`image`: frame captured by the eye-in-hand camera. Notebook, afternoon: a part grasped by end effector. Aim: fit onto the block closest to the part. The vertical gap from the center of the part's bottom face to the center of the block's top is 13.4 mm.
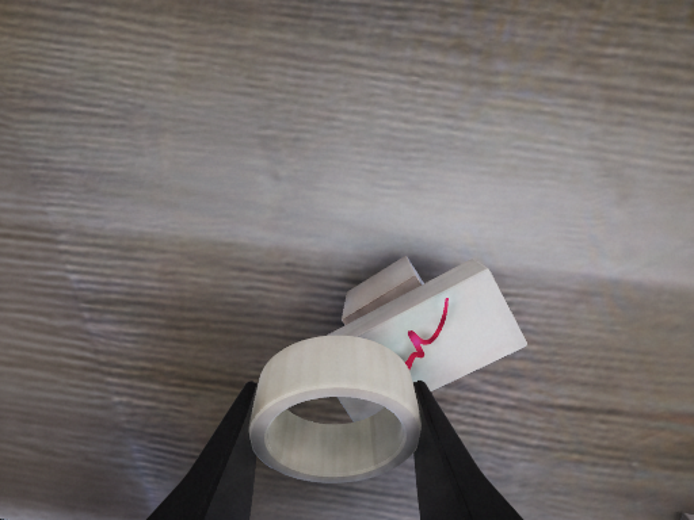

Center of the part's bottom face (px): (335, 389)
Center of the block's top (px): (418, 352)
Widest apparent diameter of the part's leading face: 153 px
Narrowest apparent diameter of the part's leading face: 98 px
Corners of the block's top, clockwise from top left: (310, 359), (488, 266), (530, 346), (356, 429)
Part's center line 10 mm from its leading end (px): (335, 422)
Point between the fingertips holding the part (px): (339, 398)
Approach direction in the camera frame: [0.05, -0.21, 0.98]
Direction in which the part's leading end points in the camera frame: [-0.03, -0.54, 0.84]
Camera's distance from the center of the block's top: 11.4 cm
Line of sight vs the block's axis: 28°
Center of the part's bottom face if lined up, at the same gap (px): (425, 376)
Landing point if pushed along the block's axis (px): (339, 365)
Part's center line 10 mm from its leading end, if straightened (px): (332, 412)
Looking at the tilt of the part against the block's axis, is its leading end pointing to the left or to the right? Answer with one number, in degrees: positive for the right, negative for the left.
-3
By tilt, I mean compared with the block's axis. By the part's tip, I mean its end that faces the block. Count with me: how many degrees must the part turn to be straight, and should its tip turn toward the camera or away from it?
20 degrees, away from the camera.
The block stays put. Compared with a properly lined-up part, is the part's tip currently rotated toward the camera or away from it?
The tip is rotated 20° toward the camera.
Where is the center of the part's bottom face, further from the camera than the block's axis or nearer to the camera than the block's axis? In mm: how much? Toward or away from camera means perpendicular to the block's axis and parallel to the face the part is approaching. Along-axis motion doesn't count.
Further, 2.8 mm
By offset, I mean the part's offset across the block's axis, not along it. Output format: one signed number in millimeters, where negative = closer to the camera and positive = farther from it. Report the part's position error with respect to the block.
2.8
